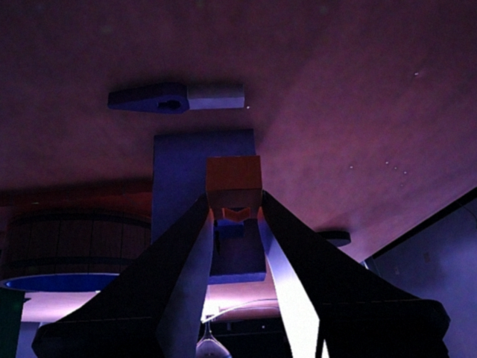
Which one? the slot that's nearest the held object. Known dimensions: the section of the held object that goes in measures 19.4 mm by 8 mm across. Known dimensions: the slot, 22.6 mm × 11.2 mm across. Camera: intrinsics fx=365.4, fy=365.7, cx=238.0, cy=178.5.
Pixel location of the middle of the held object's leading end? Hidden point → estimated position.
(237, 219)
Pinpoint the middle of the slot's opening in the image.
(219, 226)
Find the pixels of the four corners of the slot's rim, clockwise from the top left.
(195, 217), (242, 213), (244, 237), (195, 240)
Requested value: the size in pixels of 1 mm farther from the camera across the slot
2.1
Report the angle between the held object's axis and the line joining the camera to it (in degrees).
24
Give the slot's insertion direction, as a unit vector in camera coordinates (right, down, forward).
[0.03, 0.38, 0.93]
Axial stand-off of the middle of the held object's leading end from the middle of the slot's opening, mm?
10.3 mm
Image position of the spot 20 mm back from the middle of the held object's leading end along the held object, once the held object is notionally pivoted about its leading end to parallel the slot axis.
(236, 205)
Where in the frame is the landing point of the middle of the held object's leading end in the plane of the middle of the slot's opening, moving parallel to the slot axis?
(238, 225)
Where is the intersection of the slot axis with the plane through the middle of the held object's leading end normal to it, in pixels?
(217, 221)
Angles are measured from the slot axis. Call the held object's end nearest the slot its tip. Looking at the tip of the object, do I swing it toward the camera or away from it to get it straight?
Away
